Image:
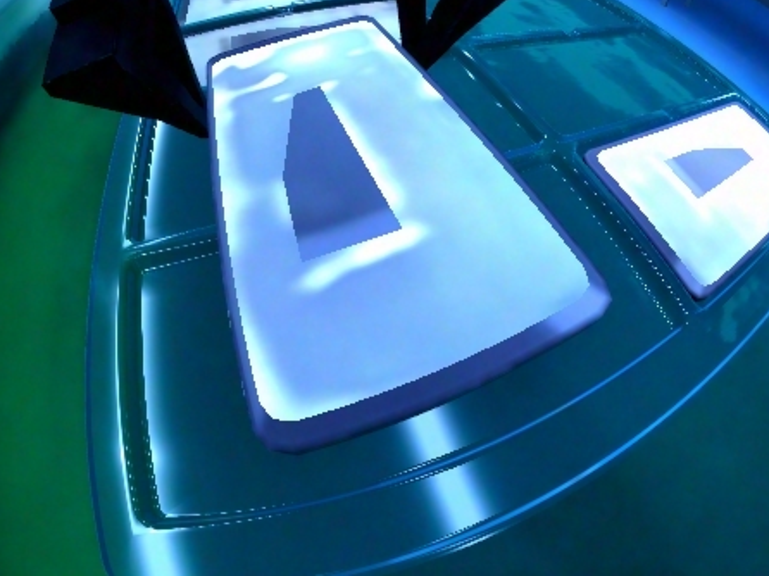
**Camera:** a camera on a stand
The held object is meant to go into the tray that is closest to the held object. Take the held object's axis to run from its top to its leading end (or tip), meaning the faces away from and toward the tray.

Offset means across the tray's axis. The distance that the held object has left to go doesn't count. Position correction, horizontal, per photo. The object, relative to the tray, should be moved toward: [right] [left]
Right
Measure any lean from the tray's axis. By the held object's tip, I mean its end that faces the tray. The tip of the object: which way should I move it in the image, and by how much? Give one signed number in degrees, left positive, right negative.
5°
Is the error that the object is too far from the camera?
Yes
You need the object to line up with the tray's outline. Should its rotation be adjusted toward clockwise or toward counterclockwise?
It should be adjusted toward clockwise.
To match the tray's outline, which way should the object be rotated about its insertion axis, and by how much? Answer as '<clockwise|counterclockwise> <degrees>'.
clockwise 2
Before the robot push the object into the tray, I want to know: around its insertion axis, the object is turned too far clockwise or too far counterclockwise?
Too far counterclockwise
